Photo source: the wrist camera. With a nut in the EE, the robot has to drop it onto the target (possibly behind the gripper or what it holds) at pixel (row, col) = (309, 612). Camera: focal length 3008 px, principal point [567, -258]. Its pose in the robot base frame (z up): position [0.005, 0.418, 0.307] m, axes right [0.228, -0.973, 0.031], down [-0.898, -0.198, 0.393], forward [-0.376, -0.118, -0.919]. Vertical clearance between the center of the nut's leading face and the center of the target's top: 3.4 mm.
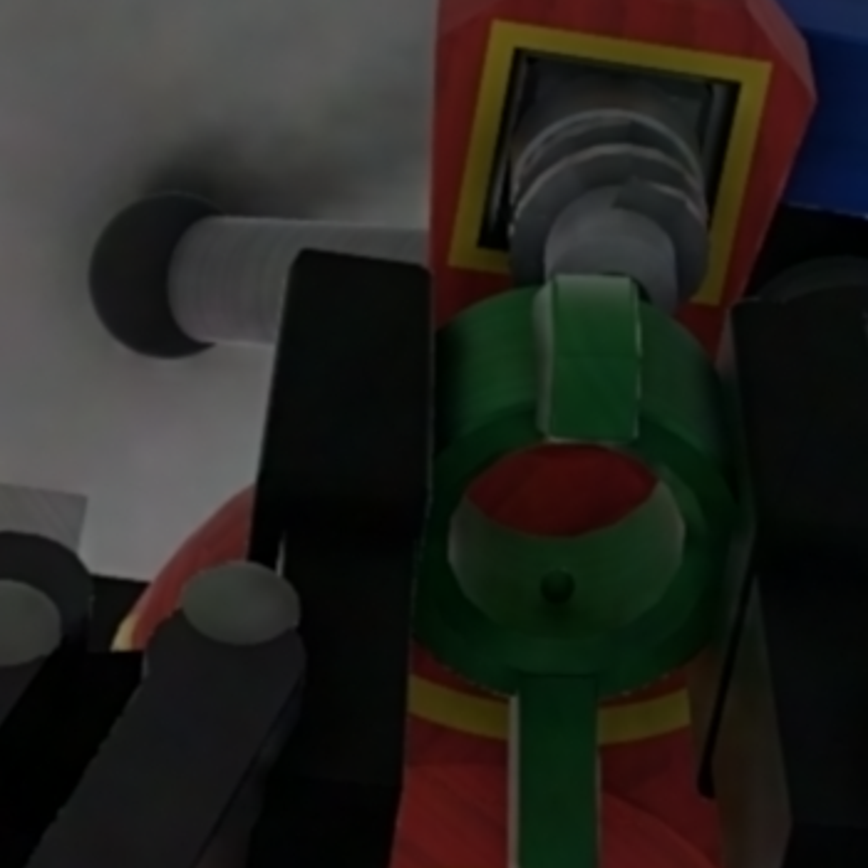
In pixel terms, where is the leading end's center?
[558, 428]
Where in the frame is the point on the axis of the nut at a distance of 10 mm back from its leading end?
[566, 544]
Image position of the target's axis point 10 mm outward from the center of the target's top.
[621, 423]
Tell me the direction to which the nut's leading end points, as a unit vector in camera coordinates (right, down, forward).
[-0.04, -0.36, 0.93]
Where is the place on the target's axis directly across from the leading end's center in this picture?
[615, 346]
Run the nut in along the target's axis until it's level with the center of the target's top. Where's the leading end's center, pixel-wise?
[556, 390]
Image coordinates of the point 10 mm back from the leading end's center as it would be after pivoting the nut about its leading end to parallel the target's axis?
[564, 551]
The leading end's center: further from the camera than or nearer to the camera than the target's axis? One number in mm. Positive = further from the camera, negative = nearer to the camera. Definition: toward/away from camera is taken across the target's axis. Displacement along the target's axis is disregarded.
5
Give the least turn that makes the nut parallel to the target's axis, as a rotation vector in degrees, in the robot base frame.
[0, -2, 0]
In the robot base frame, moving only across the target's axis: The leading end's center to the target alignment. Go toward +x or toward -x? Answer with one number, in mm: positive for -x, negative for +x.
-6
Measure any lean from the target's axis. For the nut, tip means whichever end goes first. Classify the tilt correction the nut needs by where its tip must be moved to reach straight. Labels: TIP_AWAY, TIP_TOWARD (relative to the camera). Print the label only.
TIP_TOWARD
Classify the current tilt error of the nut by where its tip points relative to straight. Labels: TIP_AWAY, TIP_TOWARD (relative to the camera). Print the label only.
TIP_AWAY
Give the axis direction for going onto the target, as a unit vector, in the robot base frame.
[0.00, 0.00, -1.00]
